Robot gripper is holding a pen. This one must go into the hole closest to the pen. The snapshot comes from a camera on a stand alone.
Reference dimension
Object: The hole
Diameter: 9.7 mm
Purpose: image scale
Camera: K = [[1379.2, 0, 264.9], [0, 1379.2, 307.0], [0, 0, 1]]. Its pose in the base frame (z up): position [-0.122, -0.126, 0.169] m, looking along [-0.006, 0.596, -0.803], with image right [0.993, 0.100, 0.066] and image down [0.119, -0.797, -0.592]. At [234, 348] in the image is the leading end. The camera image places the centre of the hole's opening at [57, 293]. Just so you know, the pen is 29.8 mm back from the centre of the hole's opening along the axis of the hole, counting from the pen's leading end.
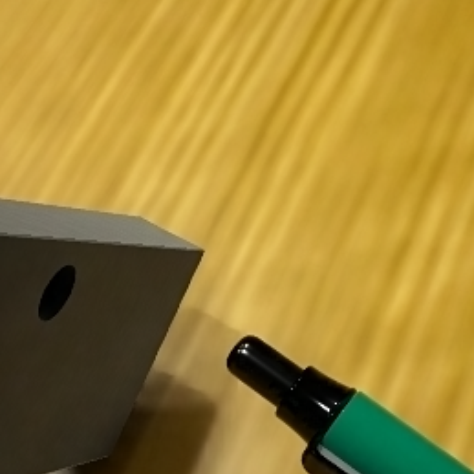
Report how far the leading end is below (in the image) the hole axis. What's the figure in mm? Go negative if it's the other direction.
-5.3

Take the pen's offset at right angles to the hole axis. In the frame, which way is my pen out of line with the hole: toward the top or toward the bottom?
top

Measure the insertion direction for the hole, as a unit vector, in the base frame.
[-0.91, 0.42, 0.00]

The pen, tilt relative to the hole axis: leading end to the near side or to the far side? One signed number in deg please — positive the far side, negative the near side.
-7

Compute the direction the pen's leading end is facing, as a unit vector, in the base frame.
[-0.87, 0.47, 0.17]

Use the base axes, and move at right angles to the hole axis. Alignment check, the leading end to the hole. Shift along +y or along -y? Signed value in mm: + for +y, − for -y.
-2.7

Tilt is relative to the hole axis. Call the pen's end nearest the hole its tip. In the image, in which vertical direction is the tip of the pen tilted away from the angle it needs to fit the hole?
Up

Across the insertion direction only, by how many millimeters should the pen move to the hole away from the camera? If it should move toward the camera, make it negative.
+3.0 mm

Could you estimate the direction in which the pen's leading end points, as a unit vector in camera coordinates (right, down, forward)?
[-0.81, -0.57, 0.15]

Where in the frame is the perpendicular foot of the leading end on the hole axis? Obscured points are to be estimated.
[222, 382]

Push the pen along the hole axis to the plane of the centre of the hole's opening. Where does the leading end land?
[67, 259]
